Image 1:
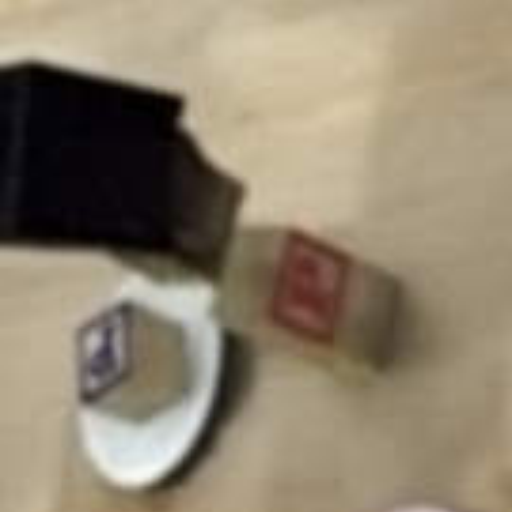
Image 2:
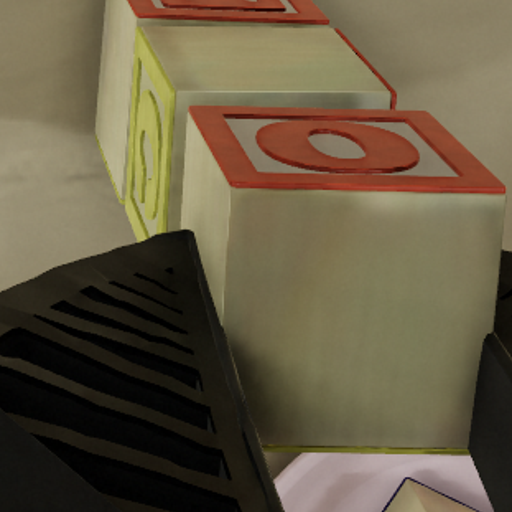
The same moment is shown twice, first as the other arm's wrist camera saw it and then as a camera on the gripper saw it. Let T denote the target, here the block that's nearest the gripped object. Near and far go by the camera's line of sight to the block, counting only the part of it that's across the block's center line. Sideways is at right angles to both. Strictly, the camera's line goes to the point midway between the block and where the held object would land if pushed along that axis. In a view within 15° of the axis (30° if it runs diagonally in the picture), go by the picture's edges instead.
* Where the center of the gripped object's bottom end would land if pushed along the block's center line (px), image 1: (246, 259)
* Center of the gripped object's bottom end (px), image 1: (203, 237)
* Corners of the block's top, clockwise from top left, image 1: (228, 225), (291, 224), (269, 320), (206, 318)
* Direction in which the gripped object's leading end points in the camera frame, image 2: [-0.02, -0.21, 0.98]
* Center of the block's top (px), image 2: (277, 194)
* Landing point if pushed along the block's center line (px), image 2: (262, 167)
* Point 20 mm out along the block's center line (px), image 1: (203, 249)
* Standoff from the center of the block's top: 19.1 mm
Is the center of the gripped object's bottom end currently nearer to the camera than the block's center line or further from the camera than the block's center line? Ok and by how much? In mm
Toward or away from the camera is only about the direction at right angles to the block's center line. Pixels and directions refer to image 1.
Further, 3.2 mm
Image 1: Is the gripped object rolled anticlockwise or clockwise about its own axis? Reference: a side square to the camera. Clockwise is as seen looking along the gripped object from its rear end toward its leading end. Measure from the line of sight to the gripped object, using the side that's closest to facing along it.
Anticlockwise
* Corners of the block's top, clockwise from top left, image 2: (173, 91), (397, 93), (376, 292), (160, 292)
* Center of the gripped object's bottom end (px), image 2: (298, 226)
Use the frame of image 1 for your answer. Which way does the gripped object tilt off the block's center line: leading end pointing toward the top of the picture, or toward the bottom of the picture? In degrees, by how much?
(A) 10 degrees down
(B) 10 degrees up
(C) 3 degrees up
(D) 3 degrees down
D
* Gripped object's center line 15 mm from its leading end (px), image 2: (327, 272)
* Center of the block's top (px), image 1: (248, 271)
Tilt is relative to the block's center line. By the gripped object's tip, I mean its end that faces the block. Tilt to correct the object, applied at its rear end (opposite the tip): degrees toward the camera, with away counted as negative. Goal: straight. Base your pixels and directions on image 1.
3°
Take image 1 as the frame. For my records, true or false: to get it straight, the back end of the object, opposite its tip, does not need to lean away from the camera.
True
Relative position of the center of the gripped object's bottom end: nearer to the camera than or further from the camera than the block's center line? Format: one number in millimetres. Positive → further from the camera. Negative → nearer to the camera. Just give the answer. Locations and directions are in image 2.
-4.4
